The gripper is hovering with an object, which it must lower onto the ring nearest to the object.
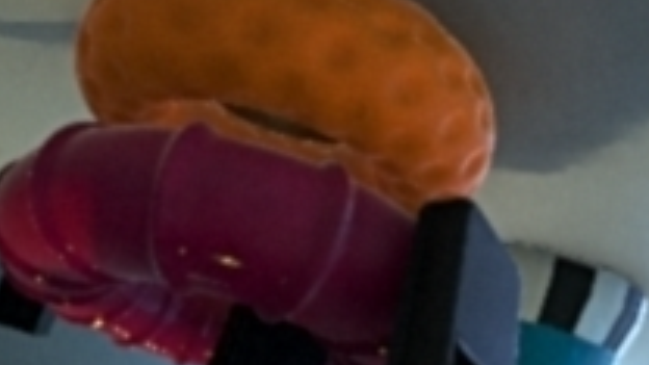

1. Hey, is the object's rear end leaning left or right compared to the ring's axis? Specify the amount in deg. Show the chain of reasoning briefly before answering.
Leading end at [247, 241]
10 mm back along its center line: [235, 283]
If it were straight, that would be at [234, 285]
The difference has a component of 0.3 px right
At about 4.74 px/mm, that's 0.3 / 4.74 = 0.1 mm
Its rear end leans asin(0.1 / 10) = 1° that way, so its leading end points left
So: 1 deg right
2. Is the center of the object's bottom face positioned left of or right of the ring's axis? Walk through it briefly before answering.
Leading end at [247, 241], ring at [262, 176]
Gap along the axis ≈ 14.1 mm
Pushed straight on, it lands at [266, 182]
Its miss has a component of 5.7 px right
Scale that way ≈ 4.54 px/mm
Offset = 5.7 / 4.54 = 1.3 mm
So: Right
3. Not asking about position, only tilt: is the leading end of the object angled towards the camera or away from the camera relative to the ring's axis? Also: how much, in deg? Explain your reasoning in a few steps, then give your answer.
If it were straight, the object would be seen about 78° from end-on
It's seen about 66° from end-on
Its rear end leans 78 - 66 = 12° towards the camera, so its leading end points away from the camera
So: 12 deg away
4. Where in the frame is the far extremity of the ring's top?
[250, 218]
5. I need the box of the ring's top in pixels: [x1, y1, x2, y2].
[94, 73, 440, 238]
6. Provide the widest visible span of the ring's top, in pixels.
364
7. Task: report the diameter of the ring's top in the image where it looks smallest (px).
127
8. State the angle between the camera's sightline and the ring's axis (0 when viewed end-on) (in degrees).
71
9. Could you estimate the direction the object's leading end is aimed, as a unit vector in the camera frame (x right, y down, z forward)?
[0.25, -0.87, 0.42]
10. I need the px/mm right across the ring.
4.6
